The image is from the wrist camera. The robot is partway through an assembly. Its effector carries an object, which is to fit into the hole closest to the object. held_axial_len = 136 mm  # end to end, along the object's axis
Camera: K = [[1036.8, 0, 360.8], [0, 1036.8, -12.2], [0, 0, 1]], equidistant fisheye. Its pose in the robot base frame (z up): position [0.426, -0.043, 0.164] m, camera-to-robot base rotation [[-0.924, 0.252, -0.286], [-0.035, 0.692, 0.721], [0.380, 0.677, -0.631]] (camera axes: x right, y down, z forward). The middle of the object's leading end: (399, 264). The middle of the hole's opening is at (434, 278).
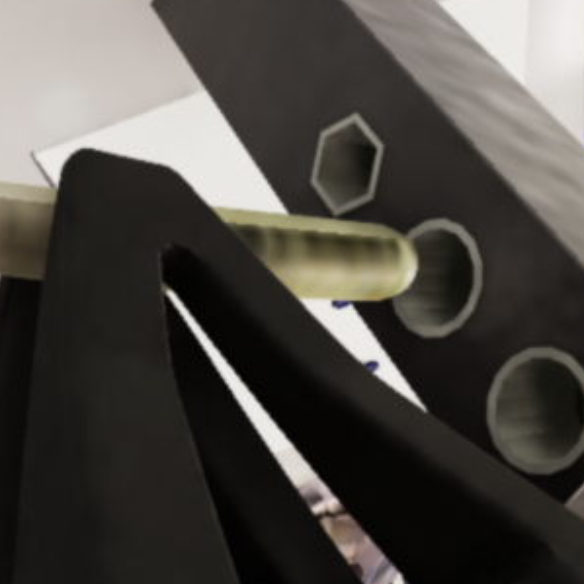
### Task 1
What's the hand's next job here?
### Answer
Tilt the object's back end 2.9 degrees away from the camera, pivoting on its leading end. Shift the object 1.8 mm down in the image and 2.1 mm towards the camera. Then guide it straight in.
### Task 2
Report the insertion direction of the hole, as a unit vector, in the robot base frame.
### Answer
[-0.78, 0.63, 0.00]
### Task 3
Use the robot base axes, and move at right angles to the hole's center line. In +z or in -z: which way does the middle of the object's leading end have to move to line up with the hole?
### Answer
+z
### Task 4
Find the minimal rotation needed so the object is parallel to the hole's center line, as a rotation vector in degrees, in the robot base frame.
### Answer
[1, 2, 2]
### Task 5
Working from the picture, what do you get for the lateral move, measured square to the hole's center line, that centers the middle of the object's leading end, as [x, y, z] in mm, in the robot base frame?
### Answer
[-0.3, -0.4, 2.7]
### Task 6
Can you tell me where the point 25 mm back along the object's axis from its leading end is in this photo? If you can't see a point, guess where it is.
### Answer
(277, 256)
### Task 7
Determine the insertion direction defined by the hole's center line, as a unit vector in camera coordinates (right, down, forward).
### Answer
[0.70, 0.24, 0.67]
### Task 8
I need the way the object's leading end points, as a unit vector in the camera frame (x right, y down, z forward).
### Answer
[0.66, 0.24, 0.71]
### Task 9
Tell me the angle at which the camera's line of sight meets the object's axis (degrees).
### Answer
39.5
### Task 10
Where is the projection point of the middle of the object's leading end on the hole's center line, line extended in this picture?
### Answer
(409, 276)
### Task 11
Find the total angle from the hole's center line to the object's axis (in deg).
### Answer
3.0
